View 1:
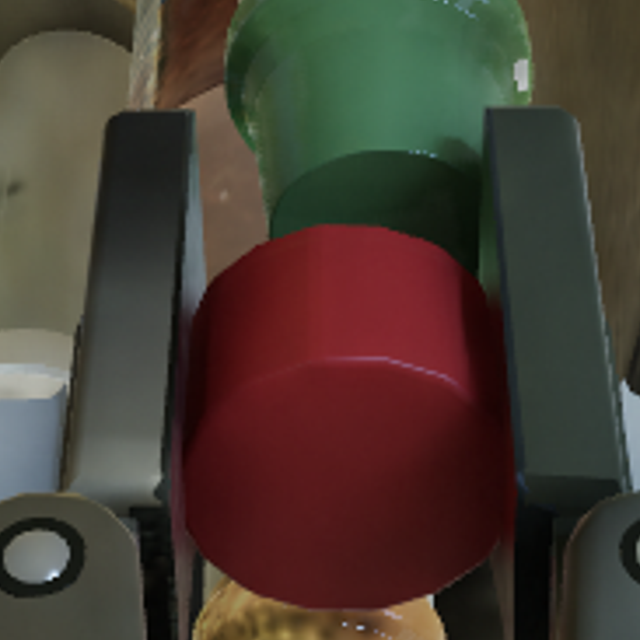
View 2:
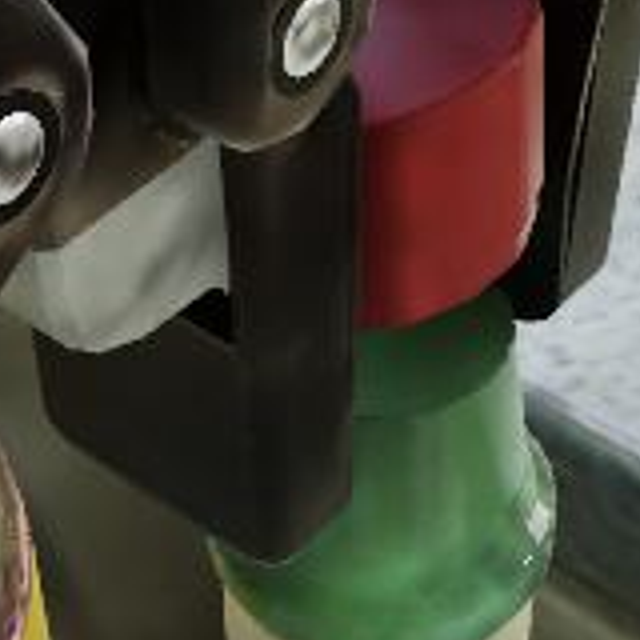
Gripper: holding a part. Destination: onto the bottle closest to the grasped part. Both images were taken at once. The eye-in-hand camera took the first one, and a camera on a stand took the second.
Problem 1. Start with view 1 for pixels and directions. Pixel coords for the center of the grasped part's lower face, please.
(342, 350)
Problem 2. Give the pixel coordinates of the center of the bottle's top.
(383, 236)
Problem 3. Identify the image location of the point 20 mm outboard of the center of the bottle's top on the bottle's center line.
(392, 433)
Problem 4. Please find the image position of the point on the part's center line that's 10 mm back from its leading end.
(345, 445)
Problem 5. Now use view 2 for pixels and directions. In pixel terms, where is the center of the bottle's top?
(379, 322)
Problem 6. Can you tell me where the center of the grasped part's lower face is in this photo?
(344, 212)
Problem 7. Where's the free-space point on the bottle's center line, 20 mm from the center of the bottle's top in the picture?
(385, 91)
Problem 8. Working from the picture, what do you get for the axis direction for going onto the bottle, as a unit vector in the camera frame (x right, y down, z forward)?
[0.19, 0.66, 0.73]
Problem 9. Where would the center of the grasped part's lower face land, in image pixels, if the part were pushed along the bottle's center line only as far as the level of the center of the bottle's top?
(343, 347)
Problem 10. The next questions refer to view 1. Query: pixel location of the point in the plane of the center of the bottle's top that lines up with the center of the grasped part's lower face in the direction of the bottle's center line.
(339, 232)
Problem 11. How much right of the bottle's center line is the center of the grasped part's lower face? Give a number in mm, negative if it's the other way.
-3.3
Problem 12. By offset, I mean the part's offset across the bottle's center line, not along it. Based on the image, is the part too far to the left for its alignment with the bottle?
Yes
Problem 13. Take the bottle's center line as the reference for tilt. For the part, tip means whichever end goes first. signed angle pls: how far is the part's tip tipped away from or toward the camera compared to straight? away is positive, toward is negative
+5°
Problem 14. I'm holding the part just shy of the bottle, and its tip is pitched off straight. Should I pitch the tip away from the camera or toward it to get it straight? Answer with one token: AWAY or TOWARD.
TOWARD
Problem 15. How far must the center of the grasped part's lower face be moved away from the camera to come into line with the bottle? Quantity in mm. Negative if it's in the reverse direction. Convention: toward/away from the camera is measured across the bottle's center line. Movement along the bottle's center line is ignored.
+0.5
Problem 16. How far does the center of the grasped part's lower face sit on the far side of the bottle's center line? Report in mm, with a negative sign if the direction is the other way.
-0.5
